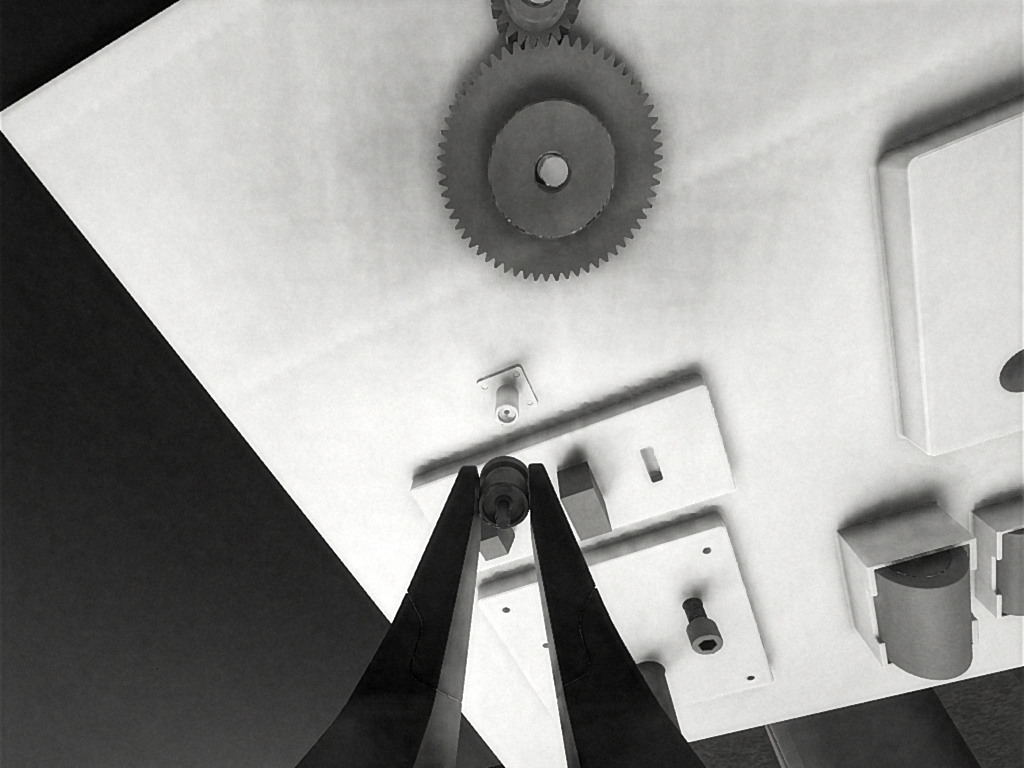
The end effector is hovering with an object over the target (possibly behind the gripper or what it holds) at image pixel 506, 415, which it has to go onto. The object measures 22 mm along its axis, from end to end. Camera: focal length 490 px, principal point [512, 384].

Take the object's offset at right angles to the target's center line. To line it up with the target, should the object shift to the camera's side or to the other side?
the camera's side
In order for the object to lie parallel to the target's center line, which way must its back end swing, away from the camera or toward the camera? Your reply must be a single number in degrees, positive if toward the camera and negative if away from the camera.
-9
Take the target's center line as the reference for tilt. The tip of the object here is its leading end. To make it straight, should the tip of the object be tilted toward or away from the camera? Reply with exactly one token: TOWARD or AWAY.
TOWARD
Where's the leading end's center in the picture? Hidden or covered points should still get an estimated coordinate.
[505, 478]
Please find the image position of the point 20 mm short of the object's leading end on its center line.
[502, 517]
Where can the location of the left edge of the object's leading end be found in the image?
[479, 477]
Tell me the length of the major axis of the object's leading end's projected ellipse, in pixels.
52 px
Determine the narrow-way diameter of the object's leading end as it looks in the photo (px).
46 px
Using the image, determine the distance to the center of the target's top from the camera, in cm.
16.4 cm
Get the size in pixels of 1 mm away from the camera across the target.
2.6
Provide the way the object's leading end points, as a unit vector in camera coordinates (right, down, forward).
[0.02, -0.29, 0.96]
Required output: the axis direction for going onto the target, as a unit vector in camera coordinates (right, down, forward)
[0.01, -0.44, 0.90]
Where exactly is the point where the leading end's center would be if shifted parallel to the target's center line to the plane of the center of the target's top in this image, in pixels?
[506, 425]
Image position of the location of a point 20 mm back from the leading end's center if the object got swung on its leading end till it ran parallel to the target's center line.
[504, 528]
